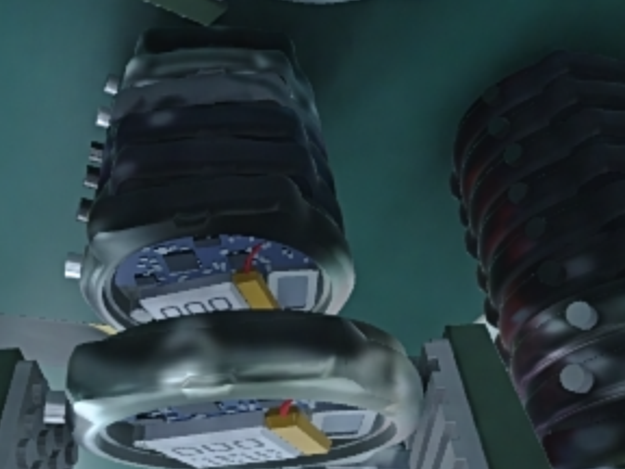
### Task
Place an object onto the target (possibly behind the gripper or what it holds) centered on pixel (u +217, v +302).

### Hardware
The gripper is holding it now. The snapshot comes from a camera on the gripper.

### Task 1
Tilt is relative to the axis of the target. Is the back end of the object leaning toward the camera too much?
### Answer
No
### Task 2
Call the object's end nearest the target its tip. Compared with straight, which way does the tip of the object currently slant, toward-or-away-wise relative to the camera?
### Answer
Toward the camera
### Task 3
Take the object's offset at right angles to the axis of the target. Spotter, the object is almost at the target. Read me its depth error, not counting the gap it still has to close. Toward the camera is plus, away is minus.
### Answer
+13 mm
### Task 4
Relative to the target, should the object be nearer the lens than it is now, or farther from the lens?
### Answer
Farther
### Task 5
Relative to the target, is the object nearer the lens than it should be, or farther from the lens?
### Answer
Nearer
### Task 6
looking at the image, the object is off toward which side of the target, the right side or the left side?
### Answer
the right side
